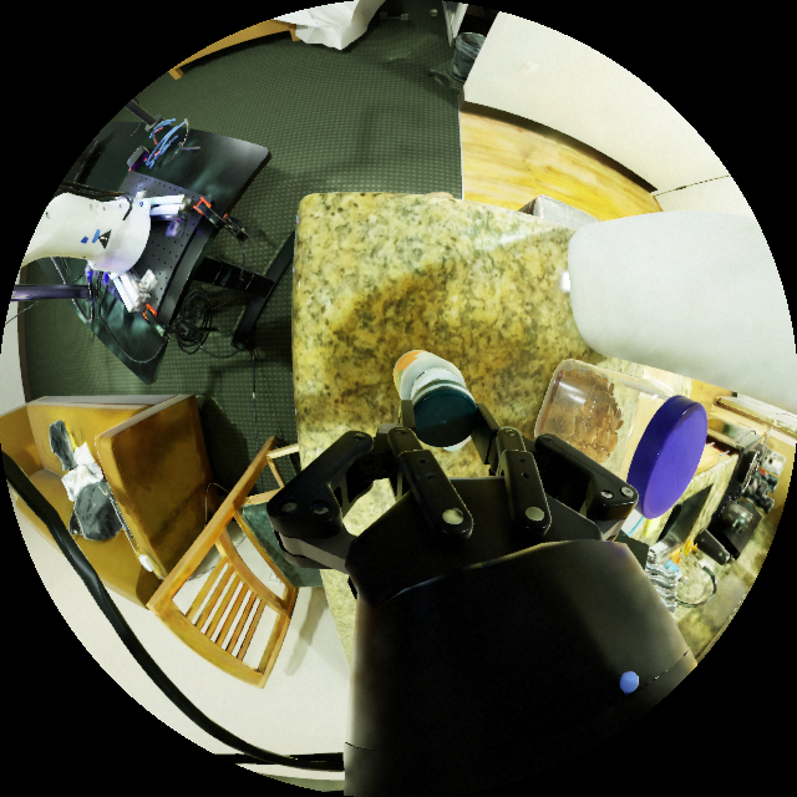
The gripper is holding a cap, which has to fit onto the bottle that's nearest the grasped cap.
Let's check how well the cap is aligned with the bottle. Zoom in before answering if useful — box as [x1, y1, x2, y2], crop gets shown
[360, 320, 500, 460]
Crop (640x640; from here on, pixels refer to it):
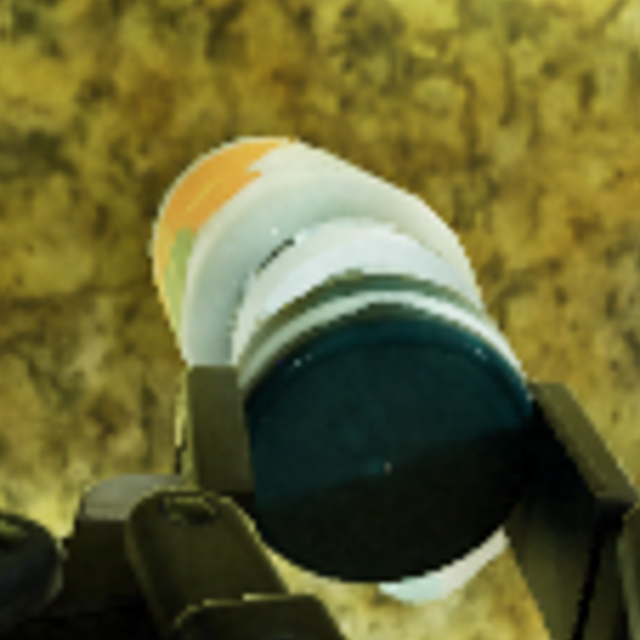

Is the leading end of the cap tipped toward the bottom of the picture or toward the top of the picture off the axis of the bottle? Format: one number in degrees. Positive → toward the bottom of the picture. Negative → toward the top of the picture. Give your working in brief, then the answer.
Leading end at [372, 407]
10 mm back along its center line: [382, 448]
If it were straight, that would be at [390, 430]
The difference has a component of 19.0 px toward the bottom of the picture
At about 7.44 px/mm, that's 19.0 / 7.44 = 2.6 mm
Its rear end leans asin(2.6 / 10) = 15° that way, so its leading end points toward the top of the picture
So: -15

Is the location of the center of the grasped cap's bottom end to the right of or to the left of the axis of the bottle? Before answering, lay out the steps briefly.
Leading end at [372, 407], bottle at [372, 368]
Gap along the axis ≈ 15.8 mm
Pushed straight on, it lands at [348, 375]
Its miss has a component of 23.9 px to the left
Scale that way ≈ 6.58 px/mm
Offset = 23.9 / 6.58 = 3.6 mm
So: left

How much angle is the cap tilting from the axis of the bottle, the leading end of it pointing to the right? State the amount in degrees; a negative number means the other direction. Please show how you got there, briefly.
Leading end at [372, 407]
10 mm back along its center line: [382, 448]
If it were straight, that would be at [390, 430]
The difference has a component of 6.4 px to the left
At about 7.51 px/mm, that's 6.4 / 7.51 = 0.9 mm
Its rear end leans asin(0.9 / 10) = 5° that way, so its leading end points to the right
So: 5

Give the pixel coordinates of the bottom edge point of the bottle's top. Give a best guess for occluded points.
[366, 491]

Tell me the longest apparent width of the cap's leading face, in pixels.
296

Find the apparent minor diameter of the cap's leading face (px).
250

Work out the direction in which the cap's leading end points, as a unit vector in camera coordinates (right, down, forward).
[0.01, -0.50, 0.87]
